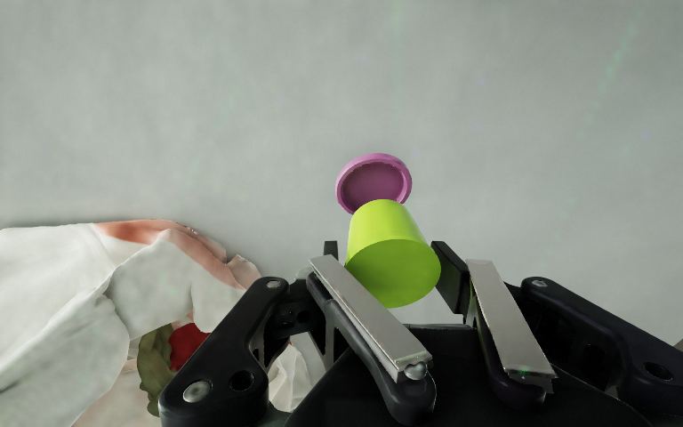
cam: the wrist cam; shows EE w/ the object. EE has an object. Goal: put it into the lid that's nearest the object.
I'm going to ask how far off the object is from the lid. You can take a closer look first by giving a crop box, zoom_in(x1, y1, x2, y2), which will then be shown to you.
zoom_in(260, 120, 450, 310)
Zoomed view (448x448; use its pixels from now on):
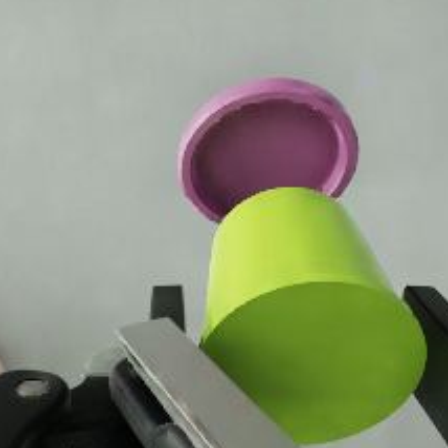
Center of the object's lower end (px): x=284, y=244
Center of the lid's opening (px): x=267, y=165
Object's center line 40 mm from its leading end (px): x=313, y=347
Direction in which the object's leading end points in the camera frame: [-0.04, -0.51, 0.86]
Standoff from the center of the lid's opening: 24 mm
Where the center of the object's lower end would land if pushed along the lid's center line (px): x=274, y=191
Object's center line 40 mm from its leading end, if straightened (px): x=307, y=363

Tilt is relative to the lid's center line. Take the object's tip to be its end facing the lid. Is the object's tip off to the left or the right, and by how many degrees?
The left, 3°

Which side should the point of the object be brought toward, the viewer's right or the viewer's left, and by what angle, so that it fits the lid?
The viewer's right, 3°

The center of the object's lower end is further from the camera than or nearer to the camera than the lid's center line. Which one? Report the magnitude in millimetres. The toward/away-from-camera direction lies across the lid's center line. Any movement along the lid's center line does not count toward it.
Further, 9 mm

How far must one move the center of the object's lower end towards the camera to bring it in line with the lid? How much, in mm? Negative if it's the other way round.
+9

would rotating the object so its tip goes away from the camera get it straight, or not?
no
